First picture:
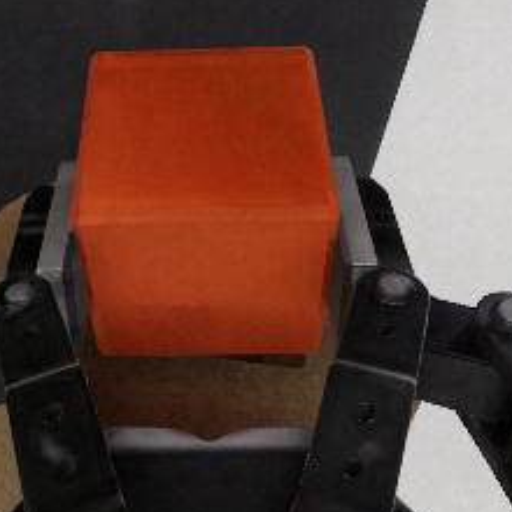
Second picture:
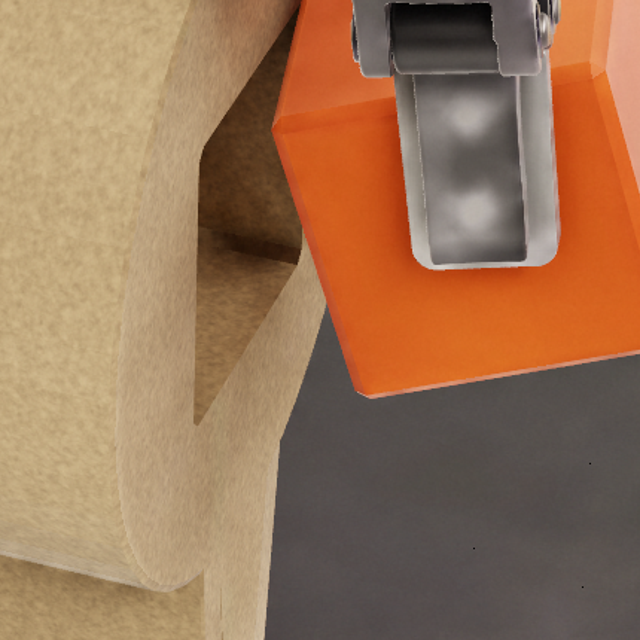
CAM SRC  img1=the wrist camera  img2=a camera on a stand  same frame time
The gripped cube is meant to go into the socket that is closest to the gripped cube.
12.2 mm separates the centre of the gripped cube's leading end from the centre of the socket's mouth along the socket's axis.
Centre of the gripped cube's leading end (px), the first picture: (206, 267)
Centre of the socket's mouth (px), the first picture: (197, 288)
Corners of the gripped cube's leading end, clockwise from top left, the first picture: (113, 193), (297, 190), (318, 356), (99, 358)
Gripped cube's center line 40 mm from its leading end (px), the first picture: (203, 154)
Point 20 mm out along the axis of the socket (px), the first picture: (213, 224)
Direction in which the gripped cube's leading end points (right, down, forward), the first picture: [0.05, 0.71, 0.70]
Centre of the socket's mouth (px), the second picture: (252, 208)
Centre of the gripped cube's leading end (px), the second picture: (330, 182)
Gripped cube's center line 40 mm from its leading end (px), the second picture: (586, 135)
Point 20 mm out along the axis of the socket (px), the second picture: (377, 235)
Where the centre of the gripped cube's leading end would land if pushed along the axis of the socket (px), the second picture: (254, 166)
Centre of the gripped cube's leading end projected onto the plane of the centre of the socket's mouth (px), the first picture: (197, 306)
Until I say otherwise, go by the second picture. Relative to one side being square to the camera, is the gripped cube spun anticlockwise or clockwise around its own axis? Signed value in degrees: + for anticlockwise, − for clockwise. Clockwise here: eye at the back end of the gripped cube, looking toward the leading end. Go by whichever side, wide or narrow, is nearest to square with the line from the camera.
29
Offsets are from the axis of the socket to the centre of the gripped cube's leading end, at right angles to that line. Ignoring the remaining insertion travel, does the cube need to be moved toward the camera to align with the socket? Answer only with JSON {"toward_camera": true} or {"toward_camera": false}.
{"toward_camera": false}
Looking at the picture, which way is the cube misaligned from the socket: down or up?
Up
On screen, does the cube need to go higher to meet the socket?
No
